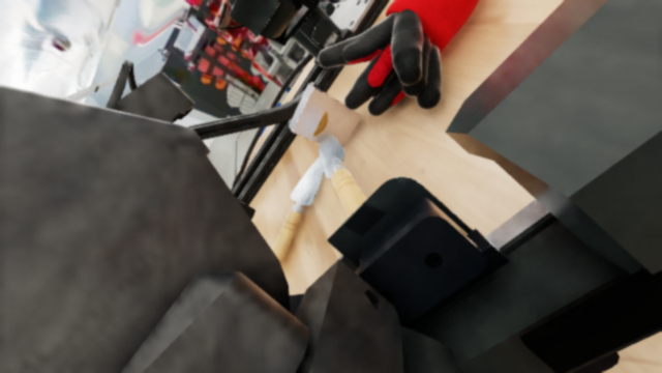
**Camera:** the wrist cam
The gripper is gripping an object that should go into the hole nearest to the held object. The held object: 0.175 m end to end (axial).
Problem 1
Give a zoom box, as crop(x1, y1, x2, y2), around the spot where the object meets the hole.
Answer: crop(290, 90, 400, 200)
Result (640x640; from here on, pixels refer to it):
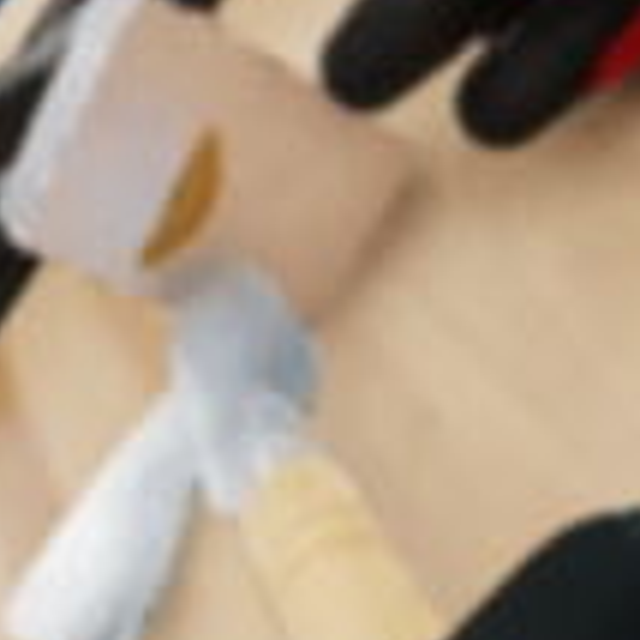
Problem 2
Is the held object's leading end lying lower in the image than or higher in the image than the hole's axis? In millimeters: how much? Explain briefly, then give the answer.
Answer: Leading end at (185, 270), hole at (189, 205)
Gap along the axis ≈ 2.0 mm
Pushed straight in, it lands at (182, 266)
Its miss has a component of 59.9 px down in the image
Scale that way ≈ 4.97 px/mm
Offset = 59.9 / 4.97 = 12.1 mm
Final answer: Lower, 12.1 mm
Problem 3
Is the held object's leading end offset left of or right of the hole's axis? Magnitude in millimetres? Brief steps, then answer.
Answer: Leading end at (185, 270), hole at (189, 205)
Gap along the axis ≈ 2.0 mm
Pushed straight in, it lands at (182, 266)
Its miss has a component of 8.4 px left
Scale that way ≈ 4.99 px/mm
Offset = 8.4 / 4.99 = 1.7 mm
Final answer: Left, 1.7 mm
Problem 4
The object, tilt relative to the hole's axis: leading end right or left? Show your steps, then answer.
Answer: Leading end at (185, 270)
50 mm back along its center line: (253, 395)
If it were straight, that would be at (273, 390)
The difference has a component of 20.0 px left
At about 5.77 px/mm, that's 20.0 / 5.77 = 3.5 mm
Its rear end leans asin(3.5 / 50) = 4° that way, so its leading end points right
Final answer: Right
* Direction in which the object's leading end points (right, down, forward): [-0.25, -0.58, 0.78]
